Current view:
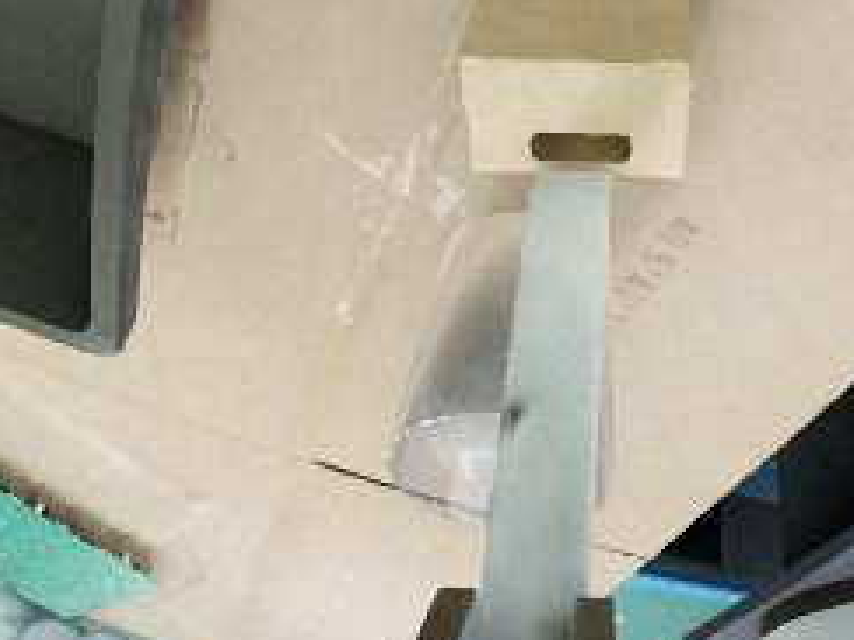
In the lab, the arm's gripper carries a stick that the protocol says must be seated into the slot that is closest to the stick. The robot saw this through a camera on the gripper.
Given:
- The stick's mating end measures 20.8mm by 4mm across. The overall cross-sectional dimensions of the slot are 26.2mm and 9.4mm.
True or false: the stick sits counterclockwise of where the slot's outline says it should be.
True.

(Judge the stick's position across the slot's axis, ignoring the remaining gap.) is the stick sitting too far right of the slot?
no

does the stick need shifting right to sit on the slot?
yes

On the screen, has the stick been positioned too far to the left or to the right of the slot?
It has been positioned too far to the left.

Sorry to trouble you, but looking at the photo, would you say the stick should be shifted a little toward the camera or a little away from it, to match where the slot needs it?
toward
